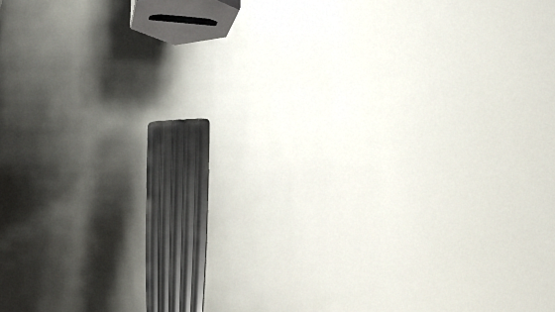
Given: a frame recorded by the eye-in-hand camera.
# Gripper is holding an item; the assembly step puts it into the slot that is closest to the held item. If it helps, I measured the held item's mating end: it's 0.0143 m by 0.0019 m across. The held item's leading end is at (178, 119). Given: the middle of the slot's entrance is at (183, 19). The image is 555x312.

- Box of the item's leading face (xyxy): [148, 117, 209, 122]
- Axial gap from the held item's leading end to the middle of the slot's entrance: 21.7 mm
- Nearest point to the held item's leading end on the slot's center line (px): (181, 109)
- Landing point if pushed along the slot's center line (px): (180, 32)
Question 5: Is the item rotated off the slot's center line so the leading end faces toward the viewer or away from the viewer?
Away
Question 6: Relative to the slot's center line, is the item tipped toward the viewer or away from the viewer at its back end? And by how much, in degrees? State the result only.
Toward, 2°
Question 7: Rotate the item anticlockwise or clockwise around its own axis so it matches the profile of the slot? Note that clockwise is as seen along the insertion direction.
Clockwise
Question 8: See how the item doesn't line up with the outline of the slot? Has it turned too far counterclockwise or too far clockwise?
counterclockwise
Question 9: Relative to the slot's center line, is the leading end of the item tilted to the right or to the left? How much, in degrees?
0°
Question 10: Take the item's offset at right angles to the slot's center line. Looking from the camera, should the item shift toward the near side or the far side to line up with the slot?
Near side
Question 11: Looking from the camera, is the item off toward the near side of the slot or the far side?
Far side
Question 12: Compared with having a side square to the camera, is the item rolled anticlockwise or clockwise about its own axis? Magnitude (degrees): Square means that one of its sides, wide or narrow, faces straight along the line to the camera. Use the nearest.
Anticlockwise, 11°
